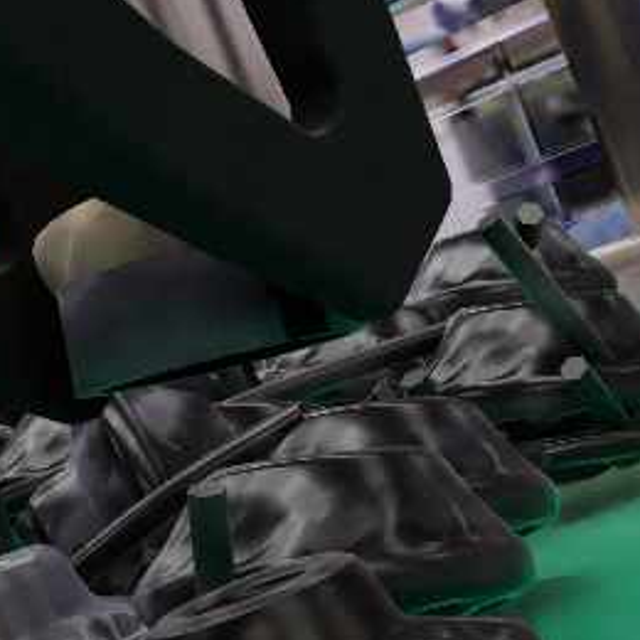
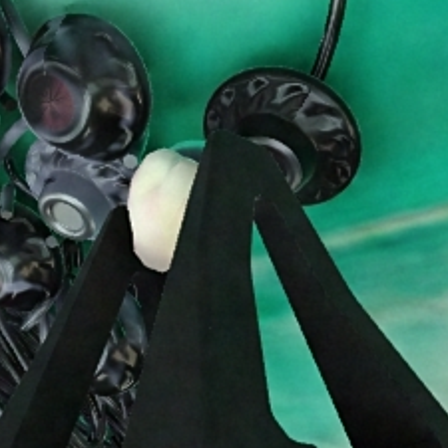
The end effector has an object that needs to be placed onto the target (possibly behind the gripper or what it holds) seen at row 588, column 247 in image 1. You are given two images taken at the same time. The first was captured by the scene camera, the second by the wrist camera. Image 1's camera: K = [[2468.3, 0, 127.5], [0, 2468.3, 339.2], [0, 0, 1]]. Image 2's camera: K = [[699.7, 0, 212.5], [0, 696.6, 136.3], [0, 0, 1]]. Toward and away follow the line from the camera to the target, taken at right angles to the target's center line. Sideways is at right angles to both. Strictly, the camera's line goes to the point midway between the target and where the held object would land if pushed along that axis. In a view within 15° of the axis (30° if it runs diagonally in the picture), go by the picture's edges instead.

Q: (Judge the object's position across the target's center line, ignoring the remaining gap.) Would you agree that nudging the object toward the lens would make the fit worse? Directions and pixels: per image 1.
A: No
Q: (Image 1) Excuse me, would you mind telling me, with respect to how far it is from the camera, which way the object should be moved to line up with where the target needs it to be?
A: Nearer the camera
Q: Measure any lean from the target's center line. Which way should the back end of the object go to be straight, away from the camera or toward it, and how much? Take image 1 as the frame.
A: Toward the camera, 4.5 degrees.
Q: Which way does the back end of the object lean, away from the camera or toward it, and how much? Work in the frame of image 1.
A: Away from the camera, 4.5 degrees.
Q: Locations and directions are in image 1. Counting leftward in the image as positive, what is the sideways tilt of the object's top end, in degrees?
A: -8.0°
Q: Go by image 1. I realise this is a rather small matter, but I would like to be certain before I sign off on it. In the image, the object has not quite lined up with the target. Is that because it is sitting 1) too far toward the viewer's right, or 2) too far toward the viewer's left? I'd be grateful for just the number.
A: 1
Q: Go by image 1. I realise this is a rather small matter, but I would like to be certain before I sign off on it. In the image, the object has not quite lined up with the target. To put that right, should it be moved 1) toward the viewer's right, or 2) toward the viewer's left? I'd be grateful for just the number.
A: 2
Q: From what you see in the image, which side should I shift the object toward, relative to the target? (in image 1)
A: The left
